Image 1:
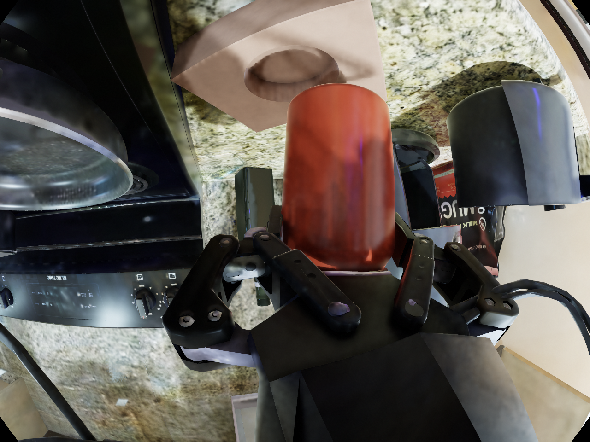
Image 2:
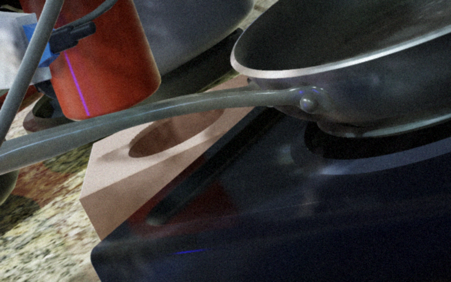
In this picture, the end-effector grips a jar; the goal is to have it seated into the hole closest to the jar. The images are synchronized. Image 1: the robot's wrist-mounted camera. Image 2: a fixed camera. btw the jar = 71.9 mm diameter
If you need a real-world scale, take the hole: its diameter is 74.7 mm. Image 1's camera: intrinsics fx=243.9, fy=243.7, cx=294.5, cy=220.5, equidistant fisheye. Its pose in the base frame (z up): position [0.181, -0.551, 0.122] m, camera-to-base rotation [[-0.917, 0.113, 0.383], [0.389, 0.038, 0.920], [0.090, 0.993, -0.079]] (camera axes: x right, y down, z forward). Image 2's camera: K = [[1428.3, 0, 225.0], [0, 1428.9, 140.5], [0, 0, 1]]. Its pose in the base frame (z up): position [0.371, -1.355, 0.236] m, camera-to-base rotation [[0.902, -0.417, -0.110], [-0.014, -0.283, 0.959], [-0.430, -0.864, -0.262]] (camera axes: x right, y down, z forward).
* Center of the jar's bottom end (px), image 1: [338, 109]
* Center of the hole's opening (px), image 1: [291, 77]
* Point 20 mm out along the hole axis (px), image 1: [293, 97]
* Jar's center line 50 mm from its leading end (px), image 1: [338, 176]
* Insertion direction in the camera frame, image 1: [-0.09, -0.99, 0.08]
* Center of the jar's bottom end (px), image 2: [114, 100]
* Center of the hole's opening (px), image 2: [176, 130]
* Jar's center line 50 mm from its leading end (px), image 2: [89, 34]
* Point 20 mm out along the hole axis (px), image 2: [163, 105]
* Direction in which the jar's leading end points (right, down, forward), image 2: [0.31, 0.89, 0.32]
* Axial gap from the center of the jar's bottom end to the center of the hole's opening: 36.7 mm
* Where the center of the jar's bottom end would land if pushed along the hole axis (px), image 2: [137, 146]
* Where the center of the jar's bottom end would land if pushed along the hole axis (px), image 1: [330, 71]
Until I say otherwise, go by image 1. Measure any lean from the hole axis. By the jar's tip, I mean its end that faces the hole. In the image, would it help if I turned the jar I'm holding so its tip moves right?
No
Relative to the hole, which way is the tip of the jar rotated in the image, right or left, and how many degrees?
Right, 8 degrees
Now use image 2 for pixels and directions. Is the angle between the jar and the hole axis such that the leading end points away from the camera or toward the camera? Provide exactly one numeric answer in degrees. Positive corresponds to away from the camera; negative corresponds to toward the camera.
+4
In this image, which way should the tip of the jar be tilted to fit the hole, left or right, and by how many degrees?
Right, 7 degrees
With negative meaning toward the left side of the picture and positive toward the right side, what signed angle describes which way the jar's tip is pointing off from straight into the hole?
-7°
